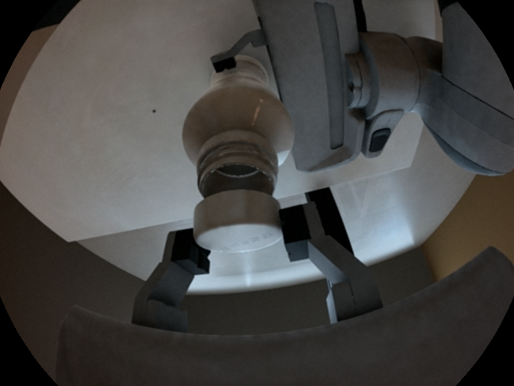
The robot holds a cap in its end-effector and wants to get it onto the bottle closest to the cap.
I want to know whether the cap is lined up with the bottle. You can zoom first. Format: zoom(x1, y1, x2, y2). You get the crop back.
zoom(170, 120, 330, 280)
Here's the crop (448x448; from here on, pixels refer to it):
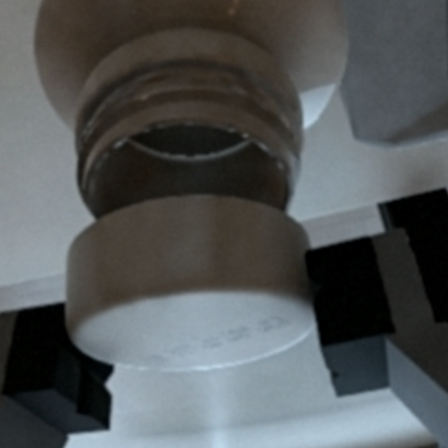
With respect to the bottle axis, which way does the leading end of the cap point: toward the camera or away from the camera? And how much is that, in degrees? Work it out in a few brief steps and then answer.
Leading end at [189, 261]
10 mm back along its center line: [193, 320]
If it were straight, that would be at [189, 316]
The difference has a component of 4.9 px away from the camera
At about 3.26 px/mm, that's 4.9 / 3.26 = 1.5 mm
Its tail end leans asin(1.5 / 10) = 9° that way, so its leading end points toward the camera
Answer: toward, 9°
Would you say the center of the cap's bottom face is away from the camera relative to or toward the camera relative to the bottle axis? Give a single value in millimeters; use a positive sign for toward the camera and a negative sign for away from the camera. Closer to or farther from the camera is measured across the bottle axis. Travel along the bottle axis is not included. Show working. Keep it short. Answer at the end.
Leading end at [189, 261], bottle at [189, 200]
Gap along the axis ≈ 6.1 mm
Pushed straight on, it lands at [188, 231]
Its miss has a component of 30.8 px away from the camera
Scale that way ≈ 4.03 px/mm
Offset = 30.8 / 4.03 = 7.6 mm
Answer: -7.6
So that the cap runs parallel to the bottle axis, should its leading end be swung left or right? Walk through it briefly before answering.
Leading end at [189, 261]
10 mm back along its center line: [193, 320]
If it were straight, that would be at [189, 316]
The difference has a component of 4.0 px right
At about 6.71 px/mm, that's 4.0 / 6.71 = 0.6 mm
Its tail end leans asin(0.6 / 10) = 3° that way, so its leading end points left
Answer: right
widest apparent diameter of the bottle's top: 213 px
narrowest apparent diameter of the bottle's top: 144 px
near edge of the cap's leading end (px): [190, 193]
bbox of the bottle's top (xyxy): [82, 117, 296, 262]
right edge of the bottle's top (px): [295, 200]
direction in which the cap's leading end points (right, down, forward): [-0.12, -0.84, 0.53]
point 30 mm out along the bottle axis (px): [191, 383]
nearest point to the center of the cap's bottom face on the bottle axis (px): [189, 231]
